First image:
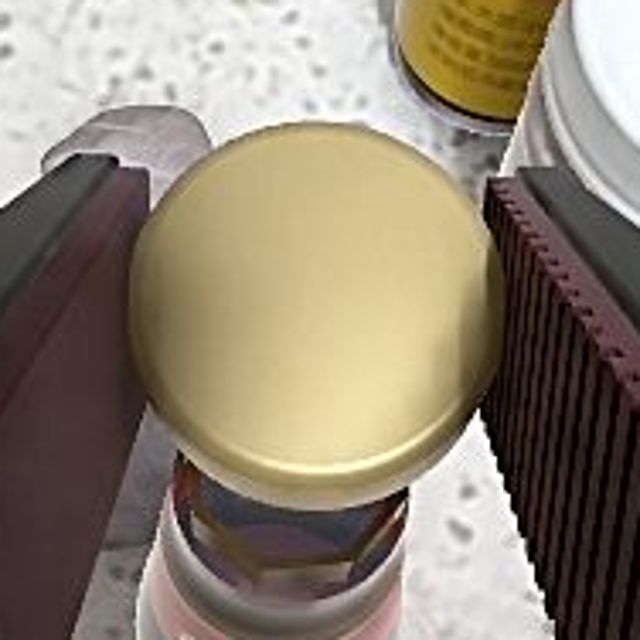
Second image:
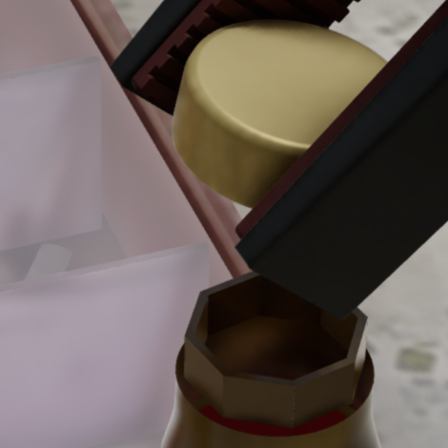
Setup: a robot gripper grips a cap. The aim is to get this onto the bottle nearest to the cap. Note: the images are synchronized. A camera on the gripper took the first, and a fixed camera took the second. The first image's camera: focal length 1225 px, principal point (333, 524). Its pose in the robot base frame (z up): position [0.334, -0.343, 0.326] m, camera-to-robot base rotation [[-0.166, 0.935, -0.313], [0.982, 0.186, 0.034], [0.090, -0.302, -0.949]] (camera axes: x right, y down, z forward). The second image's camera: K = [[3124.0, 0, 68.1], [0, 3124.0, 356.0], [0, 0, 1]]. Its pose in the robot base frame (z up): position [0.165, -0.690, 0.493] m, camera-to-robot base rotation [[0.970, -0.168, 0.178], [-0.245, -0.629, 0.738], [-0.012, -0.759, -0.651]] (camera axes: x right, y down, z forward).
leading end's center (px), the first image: (315, 337)
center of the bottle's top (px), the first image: (296, 463)
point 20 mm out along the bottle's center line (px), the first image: (307, 396)
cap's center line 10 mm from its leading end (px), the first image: (316, 303)
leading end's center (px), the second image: (284, 149)
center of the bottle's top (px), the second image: (276, 326)
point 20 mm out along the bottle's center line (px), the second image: (280, 222)
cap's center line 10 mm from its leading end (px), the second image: (298, 93)
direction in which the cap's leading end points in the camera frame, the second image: [-0.16, 0.76, 0.64]
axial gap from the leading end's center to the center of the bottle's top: 0.034 m
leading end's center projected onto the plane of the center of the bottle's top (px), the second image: (276, 327)
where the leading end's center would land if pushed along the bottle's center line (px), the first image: (294, 462)
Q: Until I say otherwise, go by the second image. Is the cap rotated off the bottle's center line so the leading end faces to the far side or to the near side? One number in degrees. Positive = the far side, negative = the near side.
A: -1
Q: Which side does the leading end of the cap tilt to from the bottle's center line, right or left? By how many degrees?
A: 10° left
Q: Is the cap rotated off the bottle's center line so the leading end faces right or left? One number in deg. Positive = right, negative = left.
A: -10
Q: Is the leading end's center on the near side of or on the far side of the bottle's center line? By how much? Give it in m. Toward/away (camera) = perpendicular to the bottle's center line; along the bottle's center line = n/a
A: 0.000 m
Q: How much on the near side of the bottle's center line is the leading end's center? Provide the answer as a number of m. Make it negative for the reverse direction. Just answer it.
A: 0.000
